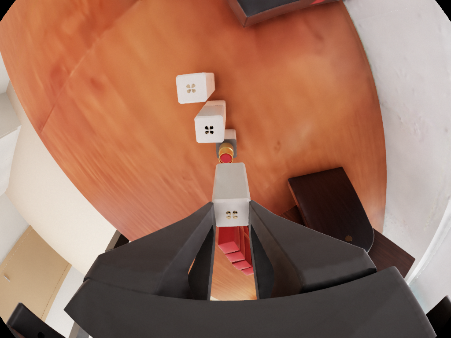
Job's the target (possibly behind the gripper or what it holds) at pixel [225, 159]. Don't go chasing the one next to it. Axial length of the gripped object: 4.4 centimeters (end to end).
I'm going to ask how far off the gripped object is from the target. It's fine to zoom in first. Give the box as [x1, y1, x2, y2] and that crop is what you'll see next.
[180, 130, 280, 230]
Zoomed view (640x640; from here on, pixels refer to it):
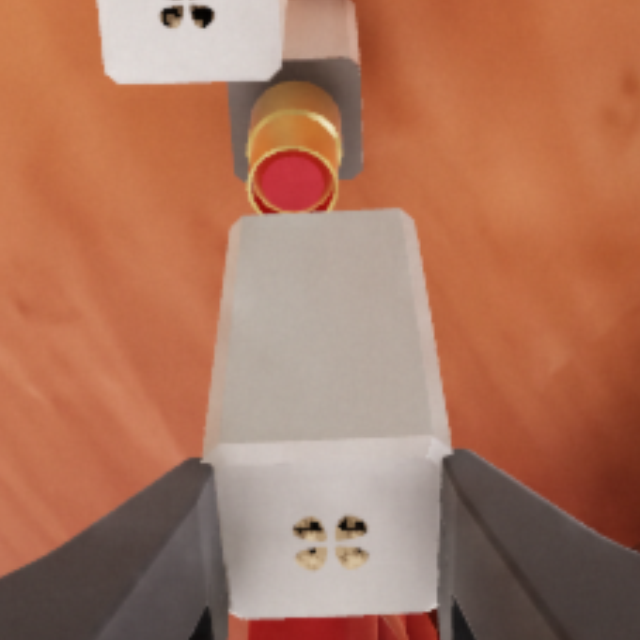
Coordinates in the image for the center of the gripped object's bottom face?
[325, 291]
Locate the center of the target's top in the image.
[292, 187]
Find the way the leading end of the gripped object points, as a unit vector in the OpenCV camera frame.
[0.01, -0.48, 0.88]
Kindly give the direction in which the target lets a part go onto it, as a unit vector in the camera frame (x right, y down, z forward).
[0.02, -0.49, 0.87]
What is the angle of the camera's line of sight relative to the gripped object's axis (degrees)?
31°
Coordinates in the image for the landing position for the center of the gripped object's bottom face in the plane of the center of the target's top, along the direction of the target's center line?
[324, 173]
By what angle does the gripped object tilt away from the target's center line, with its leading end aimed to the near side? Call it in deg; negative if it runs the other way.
-1
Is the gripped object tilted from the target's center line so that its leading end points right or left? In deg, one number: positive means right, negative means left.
0
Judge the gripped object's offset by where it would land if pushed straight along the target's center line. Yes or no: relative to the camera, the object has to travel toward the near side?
No
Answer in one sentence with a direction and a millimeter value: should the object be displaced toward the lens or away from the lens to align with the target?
It should be displaced 2.3 mm away from the lens.
